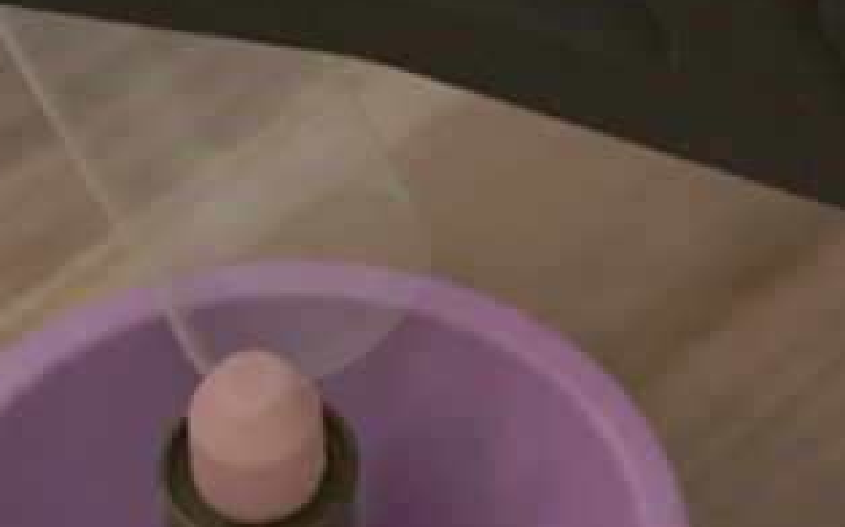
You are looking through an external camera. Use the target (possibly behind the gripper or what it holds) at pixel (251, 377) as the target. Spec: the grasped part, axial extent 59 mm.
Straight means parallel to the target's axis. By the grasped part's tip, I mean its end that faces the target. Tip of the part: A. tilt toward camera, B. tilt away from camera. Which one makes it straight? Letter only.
B
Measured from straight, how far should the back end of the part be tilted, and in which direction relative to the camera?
8°, toward the camera
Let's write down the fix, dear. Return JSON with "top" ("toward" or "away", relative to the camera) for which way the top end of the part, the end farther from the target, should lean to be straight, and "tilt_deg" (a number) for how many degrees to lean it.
{"top": "toward", "tilt_deg": 8}
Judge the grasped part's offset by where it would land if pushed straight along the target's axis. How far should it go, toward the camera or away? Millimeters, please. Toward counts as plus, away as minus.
-3.9 mm
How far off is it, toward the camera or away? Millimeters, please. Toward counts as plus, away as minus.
+3.9 mm
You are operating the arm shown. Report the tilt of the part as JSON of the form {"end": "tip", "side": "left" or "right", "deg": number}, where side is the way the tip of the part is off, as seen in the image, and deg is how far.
{"end": "tip", "side": "right", "deg": 20}
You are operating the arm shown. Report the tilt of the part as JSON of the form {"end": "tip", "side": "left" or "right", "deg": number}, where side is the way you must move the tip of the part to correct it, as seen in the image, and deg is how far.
{"end": "tip", "side": "left", "deg": 20}
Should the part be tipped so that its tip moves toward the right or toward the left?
Its tip should move toward the left.
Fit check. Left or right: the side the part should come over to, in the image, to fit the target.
Left
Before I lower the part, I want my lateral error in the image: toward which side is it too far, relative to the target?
The right.
